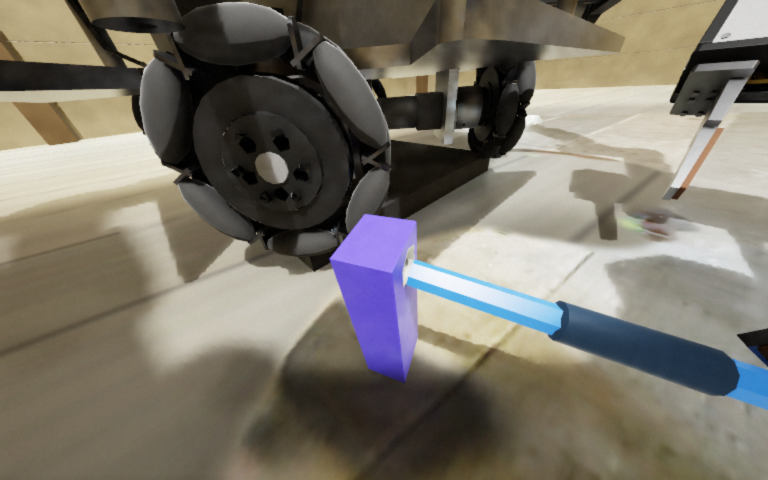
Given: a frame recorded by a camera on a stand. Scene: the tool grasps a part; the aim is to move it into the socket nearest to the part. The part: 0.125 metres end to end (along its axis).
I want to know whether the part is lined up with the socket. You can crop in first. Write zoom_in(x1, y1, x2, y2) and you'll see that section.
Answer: zoom_in(370, 180, 520, 330)
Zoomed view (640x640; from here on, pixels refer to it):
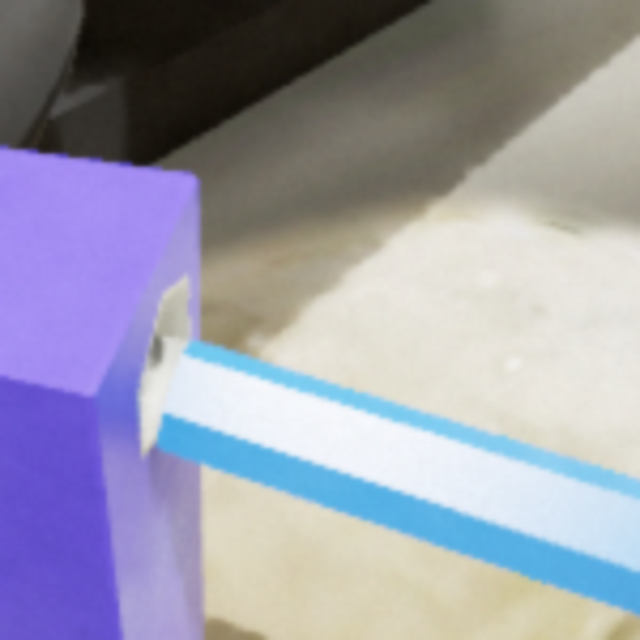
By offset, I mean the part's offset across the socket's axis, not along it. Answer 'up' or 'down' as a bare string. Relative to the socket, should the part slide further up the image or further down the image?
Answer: up
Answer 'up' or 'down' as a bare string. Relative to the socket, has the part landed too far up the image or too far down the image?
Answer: down
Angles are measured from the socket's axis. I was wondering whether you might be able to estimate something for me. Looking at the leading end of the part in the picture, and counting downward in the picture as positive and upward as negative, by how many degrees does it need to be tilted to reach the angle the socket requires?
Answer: +6°
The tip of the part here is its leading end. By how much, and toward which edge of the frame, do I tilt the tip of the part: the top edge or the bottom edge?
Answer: 6° toward the bottom edge
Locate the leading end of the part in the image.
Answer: [173, 392]
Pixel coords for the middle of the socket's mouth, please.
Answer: [166, 363]
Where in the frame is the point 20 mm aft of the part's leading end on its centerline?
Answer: [426, 476]
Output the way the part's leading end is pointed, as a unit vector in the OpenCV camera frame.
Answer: [-0.93, -0.28, 0.25]
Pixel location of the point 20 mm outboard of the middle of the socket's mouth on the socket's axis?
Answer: [420, 416]
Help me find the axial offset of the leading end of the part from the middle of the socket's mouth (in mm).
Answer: 1.4
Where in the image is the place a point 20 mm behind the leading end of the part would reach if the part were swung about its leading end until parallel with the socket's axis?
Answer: [436, 450]
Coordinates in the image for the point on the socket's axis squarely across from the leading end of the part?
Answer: [182, 367]
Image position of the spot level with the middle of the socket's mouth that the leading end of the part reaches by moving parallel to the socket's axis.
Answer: [157, 389]
